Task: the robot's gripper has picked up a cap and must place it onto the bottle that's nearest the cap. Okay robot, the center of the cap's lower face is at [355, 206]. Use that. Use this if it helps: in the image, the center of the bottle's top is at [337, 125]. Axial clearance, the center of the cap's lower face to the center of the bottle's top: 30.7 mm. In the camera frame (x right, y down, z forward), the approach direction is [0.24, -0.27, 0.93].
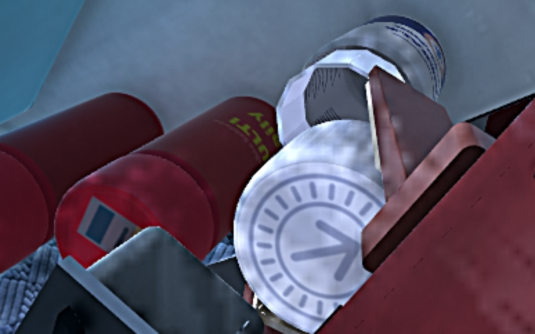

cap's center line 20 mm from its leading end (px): [330, 243]
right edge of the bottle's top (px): [401, 130]
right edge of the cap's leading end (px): [445, 216]
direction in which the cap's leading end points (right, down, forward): [0.24, -0.25, 0.94]
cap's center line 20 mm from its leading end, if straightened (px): [330, 245]
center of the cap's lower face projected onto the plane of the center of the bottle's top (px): [382, 161]

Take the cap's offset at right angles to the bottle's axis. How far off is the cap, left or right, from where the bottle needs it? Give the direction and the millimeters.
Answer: 14.2 mm right

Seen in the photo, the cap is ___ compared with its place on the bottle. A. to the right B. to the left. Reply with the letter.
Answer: A

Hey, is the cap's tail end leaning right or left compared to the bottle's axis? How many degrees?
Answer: 0°

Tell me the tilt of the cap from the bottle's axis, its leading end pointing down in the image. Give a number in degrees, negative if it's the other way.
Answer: 1

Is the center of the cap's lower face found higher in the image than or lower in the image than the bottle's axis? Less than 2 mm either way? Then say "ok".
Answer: lower

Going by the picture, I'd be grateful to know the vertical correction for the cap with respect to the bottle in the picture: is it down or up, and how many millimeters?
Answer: Up, 10.6 mm
